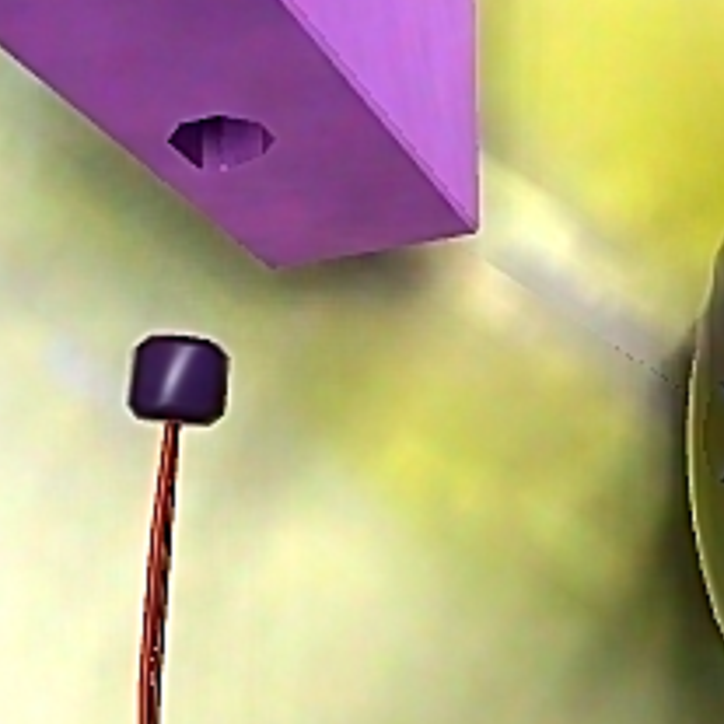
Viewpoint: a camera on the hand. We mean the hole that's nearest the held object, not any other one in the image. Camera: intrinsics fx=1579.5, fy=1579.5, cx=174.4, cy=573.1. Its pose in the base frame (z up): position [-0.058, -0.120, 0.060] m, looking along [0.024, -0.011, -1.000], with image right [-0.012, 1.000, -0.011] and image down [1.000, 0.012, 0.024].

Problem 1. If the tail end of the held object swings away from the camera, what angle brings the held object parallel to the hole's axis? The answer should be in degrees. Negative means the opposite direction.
-10
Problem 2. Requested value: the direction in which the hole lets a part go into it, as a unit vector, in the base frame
[-0.98, 0.00, -0.20]
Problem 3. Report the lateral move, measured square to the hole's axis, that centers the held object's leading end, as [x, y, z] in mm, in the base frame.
[0.2, 2.7, -0.8]
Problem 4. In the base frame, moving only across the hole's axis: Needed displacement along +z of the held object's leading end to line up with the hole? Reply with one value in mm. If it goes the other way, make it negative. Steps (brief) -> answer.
Move right ≈ 2.7 mm, along [0.00, 1.00, 0.00]
Move farther from the camera ≈ 0.8 mm, along [0.20, 0.00, -0.98]
z: 2.7 × 0.0 + 0.8 × -0.98 = -0.8 mm
Answer: -0.8
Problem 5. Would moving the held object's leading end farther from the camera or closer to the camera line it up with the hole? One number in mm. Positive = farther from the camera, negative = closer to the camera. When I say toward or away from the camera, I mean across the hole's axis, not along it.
0.8
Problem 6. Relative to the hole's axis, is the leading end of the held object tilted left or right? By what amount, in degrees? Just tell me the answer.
right, 3 degrees
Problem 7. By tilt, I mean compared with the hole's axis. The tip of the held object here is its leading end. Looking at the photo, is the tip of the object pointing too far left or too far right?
It's pointing too far right.
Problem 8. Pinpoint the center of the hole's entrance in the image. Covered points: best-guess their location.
(224, 143)
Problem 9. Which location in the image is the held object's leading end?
(180, 340)
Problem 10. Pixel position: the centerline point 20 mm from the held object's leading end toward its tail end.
(157, 652)
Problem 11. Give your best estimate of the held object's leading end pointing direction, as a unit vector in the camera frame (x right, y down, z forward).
[0.07, -1.00, 0.00]
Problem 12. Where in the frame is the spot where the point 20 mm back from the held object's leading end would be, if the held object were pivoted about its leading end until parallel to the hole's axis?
(175, 650)
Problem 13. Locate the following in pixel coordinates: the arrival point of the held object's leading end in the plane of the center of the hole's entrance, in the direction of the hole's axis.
(183, 137)
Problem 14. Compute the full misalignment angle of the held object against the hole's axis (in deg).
11 degrees
